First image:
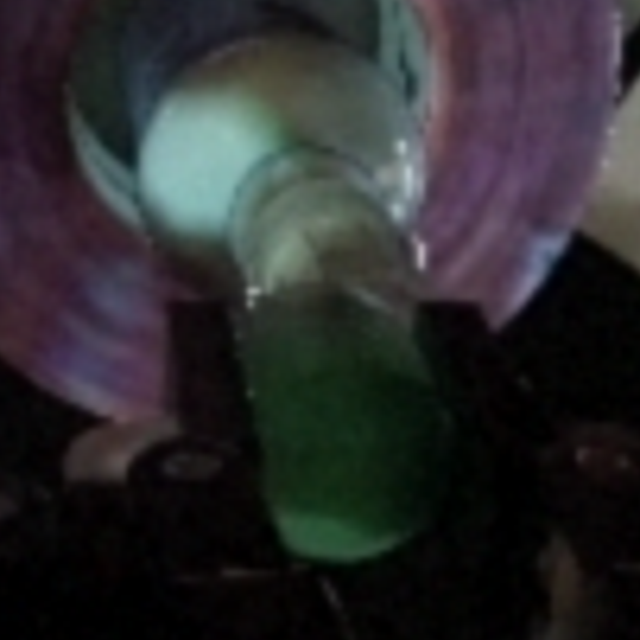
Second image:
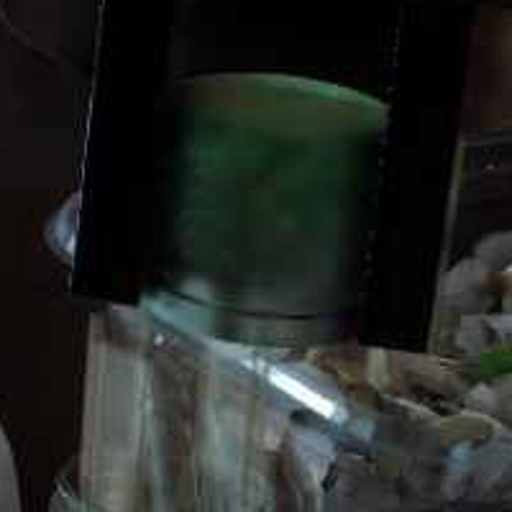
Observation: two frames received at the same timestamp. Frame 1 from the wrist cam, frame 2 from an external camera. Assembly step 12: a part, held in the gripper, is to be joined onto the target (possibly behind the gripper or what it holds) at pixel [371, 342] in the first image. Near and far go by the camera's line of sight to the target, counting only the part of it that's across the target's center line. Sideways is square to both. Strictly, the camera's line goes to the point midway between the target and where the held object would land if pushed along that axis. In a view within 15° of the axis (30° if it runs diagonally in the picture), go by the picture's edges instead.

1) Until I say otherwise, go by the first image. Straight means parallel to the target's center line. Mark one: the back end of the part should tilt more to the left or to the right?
right
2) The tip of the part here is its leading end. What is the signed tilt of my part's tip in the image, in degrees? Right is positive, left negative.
2°
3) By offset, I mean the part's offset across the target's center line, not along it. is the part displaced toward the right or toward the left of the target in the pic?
toward the left
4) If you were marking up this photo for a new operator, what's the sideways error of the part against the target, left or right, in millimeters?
Left, 8.1 mm
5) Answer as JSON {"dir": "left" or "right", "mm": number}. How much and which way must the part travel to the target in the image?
{"dir": "right", "mm": 8.1}
